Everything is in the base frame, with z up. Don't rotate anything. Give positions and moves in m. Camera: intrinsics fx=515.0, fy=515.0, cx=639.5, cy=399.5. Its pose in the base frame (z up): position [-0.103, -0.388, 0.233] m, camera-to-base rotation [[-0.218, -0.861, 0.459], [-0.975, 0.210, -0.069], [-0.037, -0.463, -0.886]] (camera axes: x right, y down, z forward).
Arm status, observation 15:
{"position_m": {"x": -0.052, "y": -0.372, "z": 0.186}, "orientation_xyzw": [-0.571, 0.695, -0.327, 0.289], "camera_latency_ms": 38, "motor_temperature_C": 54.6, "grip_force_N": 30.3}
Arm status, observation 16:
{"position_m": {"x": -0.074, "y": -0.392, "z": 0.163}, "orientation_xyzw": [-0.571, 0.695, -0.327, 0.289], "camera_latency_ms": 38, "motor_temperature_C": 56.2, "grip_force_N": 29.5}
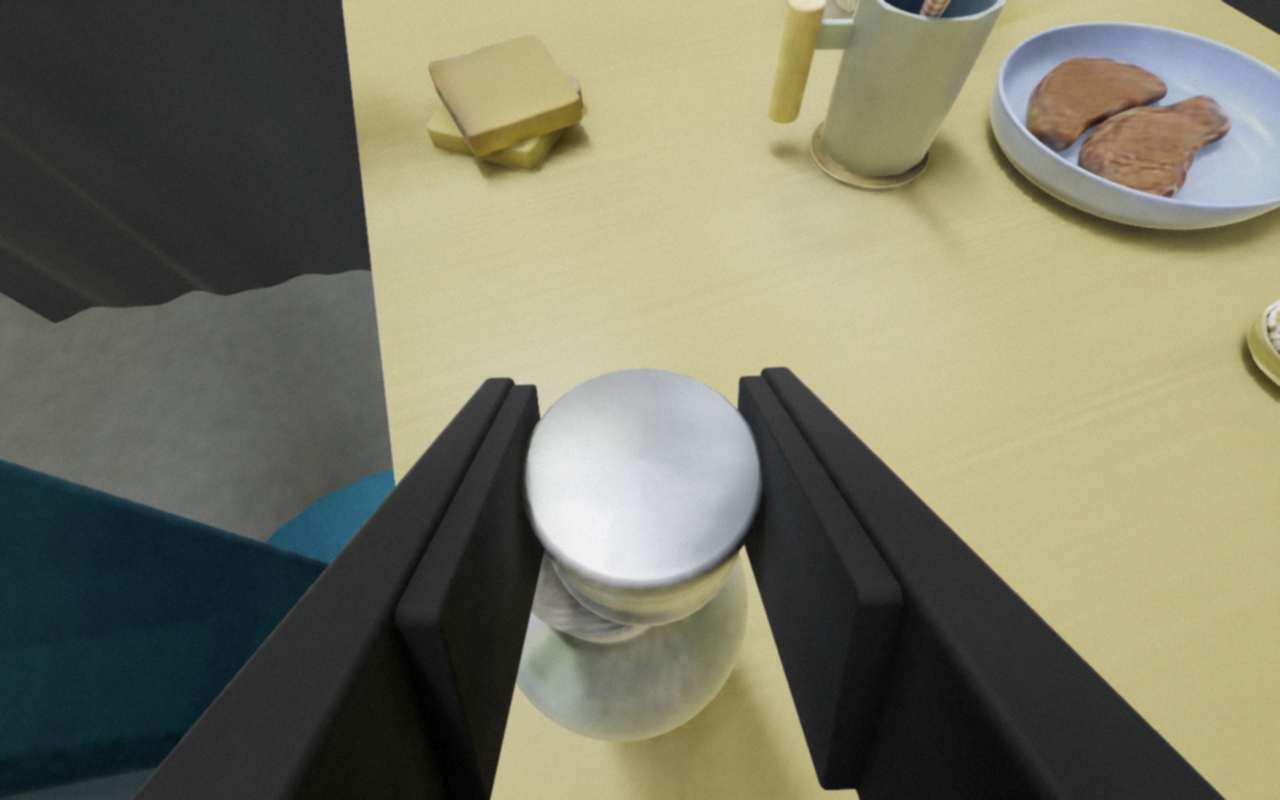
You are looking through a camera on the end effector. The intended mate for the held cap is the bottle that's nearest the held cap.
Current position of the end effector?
{"x": -0.074, "y": -0.392, "z": 0.163}
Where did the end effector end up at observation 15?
{"x": -0.052, "y": -0.372, "z": 0.186}
